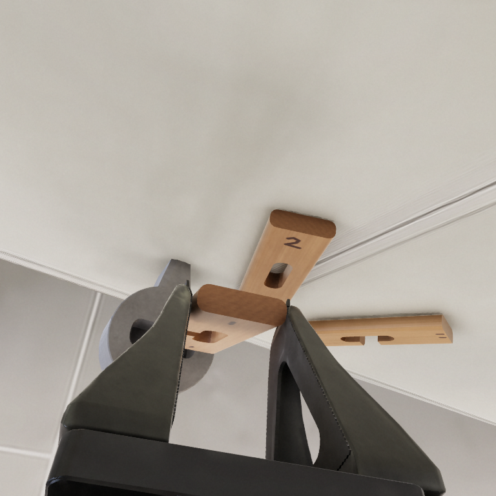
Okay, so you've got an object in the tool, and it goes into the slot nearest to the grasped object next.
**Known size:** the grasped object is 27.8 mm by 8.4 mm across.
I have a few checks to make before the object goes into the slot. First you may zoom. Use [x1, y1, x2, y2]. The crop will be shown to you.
[90, 200, 300, 410]
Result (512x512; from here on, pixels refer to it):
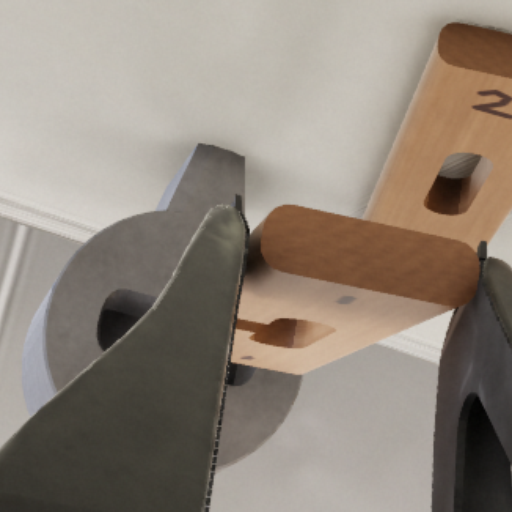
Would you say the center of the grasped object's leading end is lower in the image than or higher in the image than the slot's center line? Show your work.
Leading end at [244, 341], slot at [180, 337]
Gap along the axis ≈ 21.4 mm
Pushed straight in, it lands at [213, 365]
Its miss has a component of 25.1 px toward the bottom of the picture
Scale that way ≈ 4.98 px/mm
Offset = 25.1 / 4.98 = 5.0 mm
Final answer: lower
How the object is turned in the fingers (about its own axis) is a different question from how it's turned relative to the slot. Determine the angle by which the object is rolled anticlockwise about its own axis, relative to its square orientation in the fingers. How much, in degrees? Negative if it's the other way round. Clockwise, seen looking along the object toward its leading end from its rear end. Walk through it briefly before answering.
Across its leading end, its midline runs from [240, 363] to [248, 318]
Square in the fingers, that would run from [240, 363] to [248, 318]
So it's rolled about 0°
Final answer: 0
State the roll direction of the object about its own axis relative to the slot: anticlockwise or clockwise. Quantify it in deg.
3° anticlockwise
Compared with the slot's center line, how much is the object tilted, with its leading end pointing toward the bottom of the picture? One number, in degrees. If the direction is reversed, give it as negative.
-7
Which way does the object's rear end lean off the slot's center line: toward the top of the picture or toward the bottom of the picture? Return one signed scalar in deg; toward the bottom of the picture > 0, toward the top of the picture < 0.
7
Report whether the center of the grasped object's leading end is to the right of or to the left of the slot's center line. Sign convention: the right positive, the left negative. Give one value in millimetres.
7.1
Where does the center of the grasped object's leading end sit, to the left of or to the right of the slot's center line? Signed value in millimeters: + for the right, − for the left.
7.1
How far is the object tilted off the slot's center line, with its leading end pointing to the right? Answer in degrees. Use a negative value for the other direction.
6
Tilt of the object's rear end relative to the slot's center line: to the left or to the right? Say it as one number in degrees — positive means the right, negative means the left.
-6
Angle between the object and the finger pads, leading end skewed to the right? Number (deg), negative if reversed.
-3
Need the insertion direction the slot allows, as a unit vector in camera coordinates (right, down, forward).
[-0.37, 0.37, 0.85]
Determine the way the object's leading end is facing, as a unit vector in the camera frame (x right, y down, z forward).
[-0.27, 0.27, 0.93]
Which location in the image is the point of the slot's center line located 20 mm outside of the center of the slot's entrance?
[206, 312]
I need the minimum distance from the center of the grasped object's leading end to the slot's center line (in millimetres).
8.7
